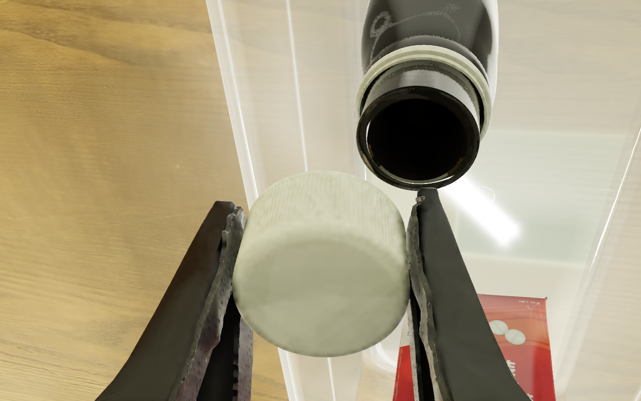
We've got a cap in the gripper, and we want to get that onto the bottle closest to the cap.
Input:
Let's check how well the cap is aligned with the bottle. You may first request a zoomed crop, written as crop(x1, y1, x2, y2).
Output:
crop(240, 0, 590, 350)
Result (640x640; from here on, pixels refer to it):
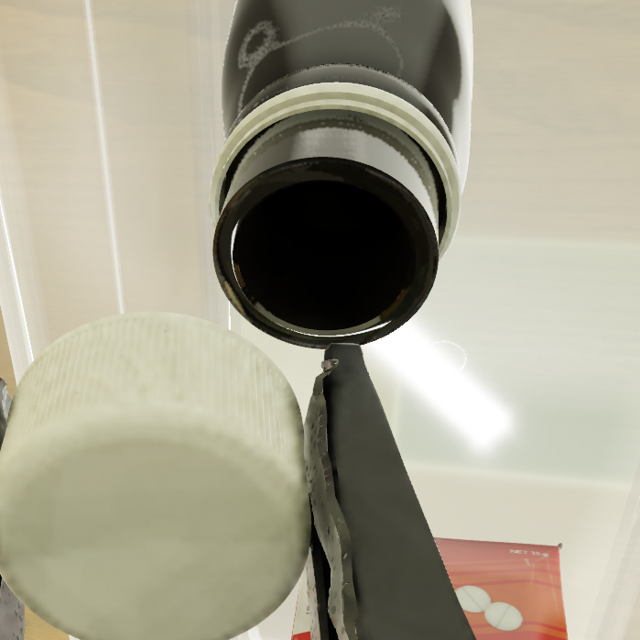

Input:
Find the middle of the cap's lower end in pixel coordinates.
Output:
[155, 438]

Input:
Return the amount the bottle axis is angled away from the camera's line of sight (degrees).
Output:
32°

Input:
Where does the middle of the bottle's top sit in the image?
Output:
[321, 262]

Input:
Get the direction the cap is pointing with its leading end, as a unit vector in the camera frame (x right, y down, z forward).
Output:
[0.05, -0.54, 0.84]

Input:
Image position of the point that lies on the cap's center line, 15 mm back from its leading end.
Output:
[147, 541]

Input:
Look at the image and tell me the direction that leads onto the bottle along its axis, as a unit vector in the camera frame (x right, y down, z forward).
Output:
[0.23, -0.61, 0.76]

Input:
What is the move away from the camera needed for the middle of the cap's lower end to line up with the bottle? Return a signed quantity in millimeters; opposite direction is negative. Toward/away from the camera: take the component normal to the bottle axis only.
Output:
-11.5

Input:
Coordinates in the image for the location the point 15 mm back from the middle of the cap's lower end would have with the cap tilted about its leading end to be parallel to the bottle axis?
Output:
[117, 551]

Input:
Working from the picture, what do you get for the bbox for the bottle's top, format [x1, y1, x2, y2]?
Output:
[211, 158, 439, 353]

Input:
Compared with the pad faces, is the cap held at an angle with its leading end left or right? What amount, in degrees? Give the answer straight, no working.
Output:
0°

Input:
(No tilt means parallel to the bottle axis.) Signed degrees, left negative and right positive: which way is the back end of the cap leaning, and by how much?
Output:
+9°

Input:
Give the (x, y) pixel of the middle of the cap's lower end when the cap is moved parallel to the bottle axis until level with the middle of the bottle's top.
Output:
[194, 318]

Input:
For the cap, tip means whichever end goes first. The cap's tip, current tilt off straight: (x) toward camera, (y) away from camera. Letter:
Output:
y

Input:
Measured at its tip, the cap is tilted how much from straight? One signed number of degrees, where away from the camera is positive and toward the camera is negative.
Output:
+8°
